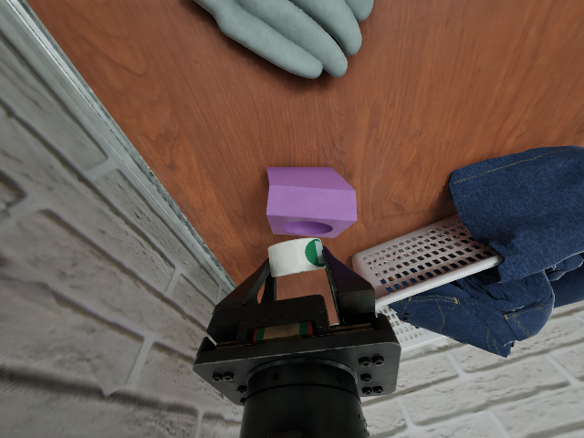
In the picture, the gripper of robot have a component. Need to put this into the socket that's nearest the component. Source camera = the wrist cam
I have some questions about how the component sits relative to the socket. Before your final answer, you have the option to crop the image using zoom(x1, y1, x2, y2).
zoom(200, 150, 360, 310)
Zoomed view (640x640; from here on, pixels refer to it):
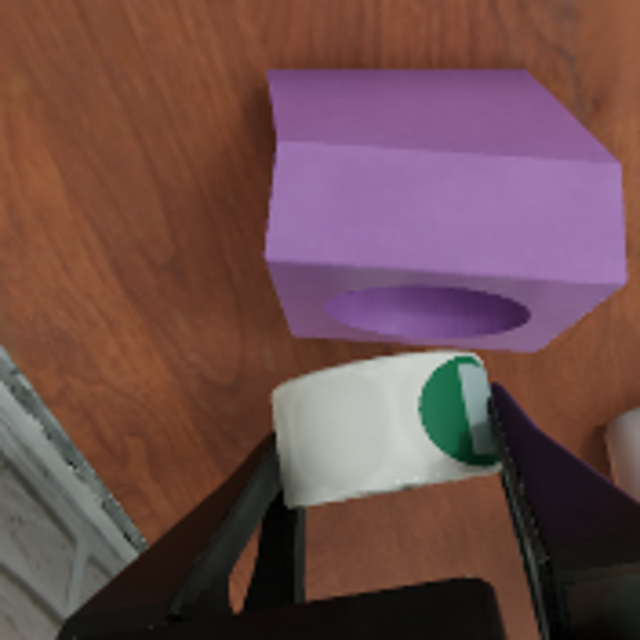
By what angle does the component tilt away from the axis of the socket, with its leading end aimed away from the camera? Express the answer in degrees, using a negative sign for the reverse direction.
-1
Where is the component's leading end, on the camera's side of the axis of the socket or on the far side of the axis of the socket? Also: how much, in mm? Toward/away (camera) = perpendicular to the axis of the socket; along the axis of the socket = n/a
Hard to tell from this view: somewhere between 12.0 mm to the camera's side and 5.0 mm to the far side. I'd look again from closer, or from another side.
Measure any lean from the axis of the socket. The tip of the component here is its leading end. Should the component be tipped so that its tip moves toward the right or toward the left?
Its tip should move toward the right.
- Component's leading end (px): (376, 376)
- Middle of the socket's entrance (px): (426, 315)
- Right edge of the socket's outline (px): (529, 320)
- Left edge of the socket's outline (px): (325, 309)
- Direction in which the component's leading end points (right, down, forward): [-0.16, -0.94, 0.29]
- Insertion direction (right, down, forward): [0.06, -0.95, 0.30]
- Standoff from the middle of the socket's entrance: 18.5 mm
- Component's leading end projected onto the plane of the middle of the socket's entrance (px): (380, 305)
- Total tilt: 13°
